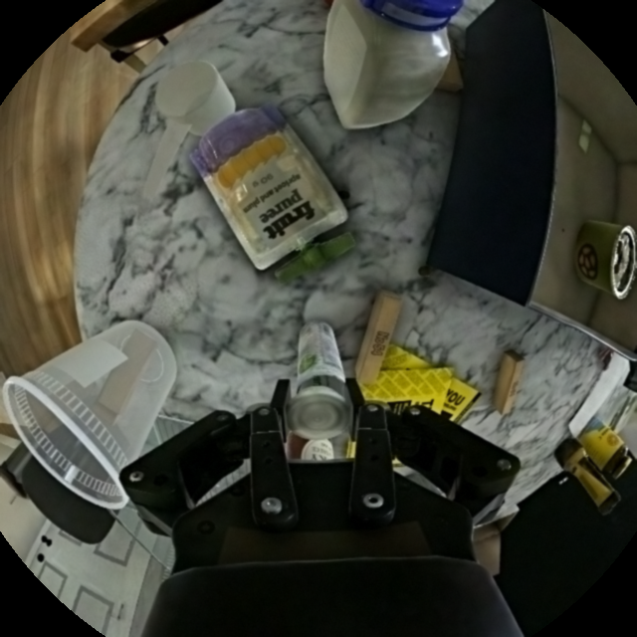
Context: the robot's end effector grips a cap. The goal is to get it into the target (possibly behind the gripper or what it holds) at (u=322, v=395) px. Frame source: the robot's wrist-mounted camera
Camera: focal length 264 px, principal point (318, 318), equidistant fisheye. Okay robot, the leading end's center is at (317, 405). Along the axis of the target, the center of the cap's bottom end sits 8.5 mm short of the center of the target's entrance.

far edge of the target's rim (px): (324, 413)
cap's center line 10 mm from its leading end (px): (317, 417)
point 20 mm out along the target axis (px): (325, 418)
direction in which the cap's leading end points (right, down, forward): [-0.03, -0.38, 0.93]
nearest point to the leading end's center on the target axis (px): (323, 404)
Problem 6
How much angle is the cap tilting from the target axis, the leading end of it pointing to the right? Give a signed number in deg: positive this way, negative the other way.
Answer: +1
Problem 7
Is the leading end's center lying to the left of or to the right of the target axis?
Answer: left
